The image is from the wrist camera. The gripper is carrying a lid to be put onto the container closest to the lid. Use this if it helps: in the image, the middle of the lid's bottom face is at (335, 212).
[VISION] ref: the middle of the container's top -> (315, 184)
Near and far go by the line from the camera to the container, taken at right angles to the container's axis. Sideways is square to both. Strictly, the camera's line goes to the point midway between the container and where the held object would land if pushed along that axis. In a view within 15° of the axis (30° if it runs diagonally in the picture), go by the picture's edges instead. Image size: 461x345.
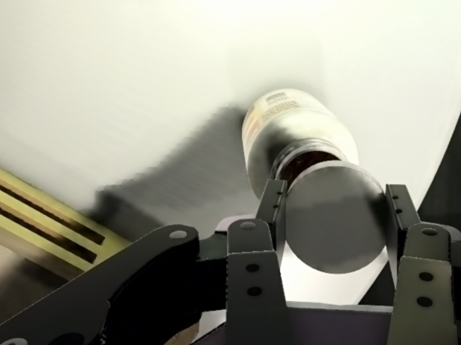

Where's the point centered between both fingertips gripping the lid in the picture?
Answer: (335, 206)
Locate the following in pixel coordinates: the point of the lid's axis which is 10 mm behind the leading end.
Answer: (335, 219)
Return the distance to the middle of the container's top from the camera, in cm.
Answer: 21.6 cm
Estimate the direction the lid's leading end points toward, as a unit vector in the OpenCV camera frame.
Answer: [0.08, -0.04, 1.00]
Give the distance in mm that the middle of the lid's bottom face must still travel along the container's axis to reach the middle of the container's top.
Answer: 29 mm
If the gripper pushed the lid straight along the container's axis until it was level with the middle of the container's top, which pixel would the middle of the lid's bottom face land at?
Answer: (320, 184)
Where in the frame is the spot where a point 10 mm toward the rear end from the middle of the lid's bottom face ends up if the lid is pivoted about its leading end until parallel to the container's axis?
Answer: (342, 223)
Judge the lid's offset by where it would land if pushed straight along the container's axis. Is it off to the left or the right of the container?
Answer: right
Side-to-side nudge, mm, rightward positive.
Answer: -2 mm
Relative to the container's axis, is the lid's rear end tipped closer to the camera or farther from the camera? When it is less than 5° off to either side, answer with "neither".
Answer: Closer
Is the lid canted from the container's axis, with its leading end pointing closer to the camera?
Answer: No
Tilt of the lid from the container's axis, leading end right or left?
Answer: Right
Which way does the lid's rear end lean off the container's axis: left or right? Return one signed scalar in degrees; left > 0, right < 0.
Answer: 7
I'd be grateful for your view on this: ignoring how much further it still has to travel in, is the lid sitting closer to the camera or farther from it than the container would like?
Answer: farther
